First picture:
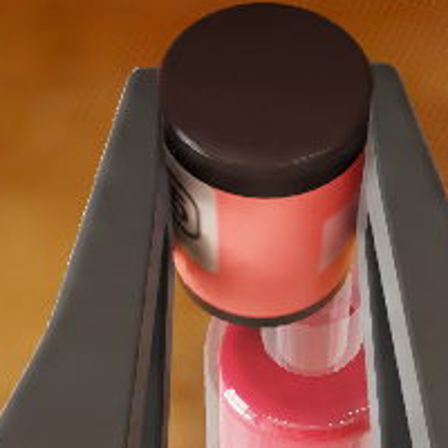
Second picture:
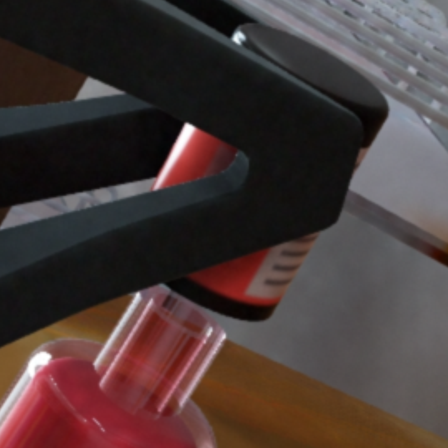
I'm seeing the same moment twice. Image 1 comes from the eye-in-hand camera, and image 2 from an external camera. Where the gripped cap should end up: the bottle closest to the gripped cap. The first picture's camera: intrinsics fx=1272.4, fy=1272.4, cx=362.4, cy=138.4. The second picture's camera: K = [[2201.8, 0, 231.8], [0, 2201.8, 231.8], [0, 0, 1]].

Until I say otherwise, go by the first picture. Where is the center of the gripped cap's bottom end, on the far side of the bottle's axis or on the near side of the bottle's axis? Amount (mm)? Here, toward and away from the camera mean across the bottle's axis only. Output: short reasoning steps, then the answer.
The first picture: bottom at (262, 248), bottle at (314, 280)
The second picture: bottom at (199, 273), bottle at (182, 313)
Let g be the gap along the axis, d the offset away from the first picture's camera, and s the offset to the right in the first picture
s ≈ -6.3 mm
In the first picture it looks 3.6 mm out along the axis: 0.57 g + 0.82 d + 0.03 s = 3.6
In the second picture it looks 5.5 mm out along the axis: 0.95 g + 0.13 d - 0.27 s = 5.5
Solving: g = 3.7 mm, d = 2.0 mm
So: 2.0 mm to the far side

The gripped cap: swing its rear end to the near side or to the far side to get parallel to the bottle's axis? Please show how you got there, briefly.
Bottom at (262, 248)
30 mm back along its center line: (266, 88)
If it were straight, that would be at (260, 74)
The difference has a component of 13.4 px to the near side
At about 7.17 px/mm, that's 13.4 / 7.17 = 1.9 mm
Its rear end leans asin(1.9 / 30) = 4° that way, so its bottom points to the far side
So: Far side

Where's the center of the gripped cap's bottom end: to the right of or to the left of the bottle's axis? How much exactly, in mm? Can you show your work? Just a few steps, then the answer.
Bottom at (262, 248), bottle at (314, 280)
Gap along the axis ≈ 3.7 mm
Pushed straight on, it lands at (262, 266)
Its miss has a component of 52.2 px left
Scale that way ≈ 8.24 px/mm
Offset = 52.2 / 8.24 = 6.3 mm
So: 6.3 mm left

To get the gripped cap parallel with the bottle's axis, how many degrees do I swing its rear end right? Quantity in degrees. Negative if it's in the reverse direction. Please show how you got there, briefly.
Bottom at (262, 248)
30 mm back along its center line: (266, 88)
If it were straight, that would be at (260, 74)
The difference has a component of 6.4 px right
At about 9.88 px/mm, that's 6.4 / 9.88 = 0.6 mm
Its rear end leans asin(0.6 / 30) = 1° that way, so its bottom points left
So: -1
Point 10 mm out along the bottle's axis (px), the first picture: (316, 231)
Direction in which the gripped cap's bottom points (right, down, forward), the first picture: [-0.08, 0.61, 0.79]
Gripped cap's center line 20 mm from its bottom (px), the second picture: (272, 144)
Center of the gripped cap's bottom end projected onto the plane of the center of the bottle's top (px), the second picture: (184, 297)

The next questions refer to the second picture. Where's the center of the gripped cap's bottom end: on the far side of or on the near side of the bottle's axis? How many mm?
6.6 mm to the far side

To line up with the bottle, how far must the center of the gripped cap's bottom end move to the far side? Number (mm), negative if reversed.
-6.6

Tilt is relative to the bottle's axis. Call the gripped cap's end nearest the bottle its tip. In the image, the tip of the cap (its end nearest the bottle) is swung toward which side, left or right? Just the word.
right
